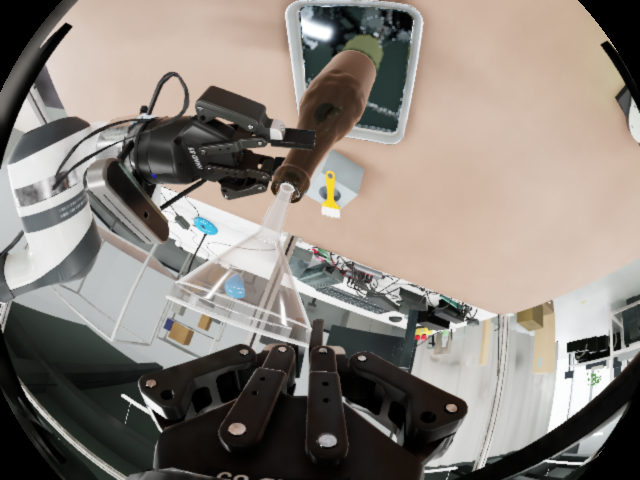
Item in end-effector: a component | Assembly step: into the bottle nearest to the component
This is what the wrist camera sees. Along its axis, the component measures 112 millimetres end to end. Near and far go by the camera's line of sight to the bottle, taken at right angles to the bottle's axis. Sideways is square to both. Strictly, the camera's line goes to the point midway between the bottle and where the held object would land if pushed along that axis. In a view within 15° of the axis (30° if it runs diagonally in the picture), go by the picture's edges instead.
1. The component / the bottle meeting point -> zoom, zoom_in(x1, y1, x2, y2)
zoom_in(250, 150, 350, 250)
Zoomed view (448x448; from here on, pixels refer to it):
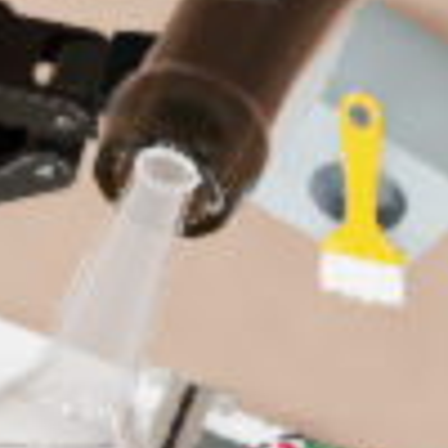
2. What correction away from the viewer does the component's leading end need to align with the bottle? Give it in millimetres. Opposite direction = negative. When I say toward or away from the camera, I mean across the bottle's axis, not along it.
10.4
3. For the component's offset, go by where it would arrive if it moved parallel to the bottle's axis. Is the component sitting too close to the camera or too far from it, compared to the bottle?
Too close
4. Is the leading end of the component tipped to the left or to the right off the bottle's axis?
left
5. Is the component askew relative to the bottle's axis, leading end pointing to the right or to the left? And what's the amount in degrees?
left, 4 degrees
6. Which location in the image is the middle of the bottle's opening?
(160, 189)
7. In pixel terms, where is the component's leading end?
(168, 167)
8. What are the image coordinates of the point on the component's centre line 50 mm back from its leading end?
(71, 412)
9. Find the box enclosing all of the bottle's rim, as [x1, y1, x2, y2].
[111, 152, 210, 225]
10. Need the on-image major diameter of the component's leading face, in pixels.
69 px
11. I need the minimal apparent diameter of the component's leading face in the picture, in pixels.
39 px
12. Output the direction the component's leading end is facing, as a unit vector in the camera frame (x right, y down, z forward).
[0.24, -0.87, 0.43]
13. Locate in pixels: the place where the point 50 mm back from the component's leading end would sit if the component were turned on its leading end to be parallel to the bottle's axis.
(55, 400)
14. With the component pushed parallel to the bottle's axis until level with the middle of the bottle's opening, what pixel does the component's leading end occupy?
(172, 158)
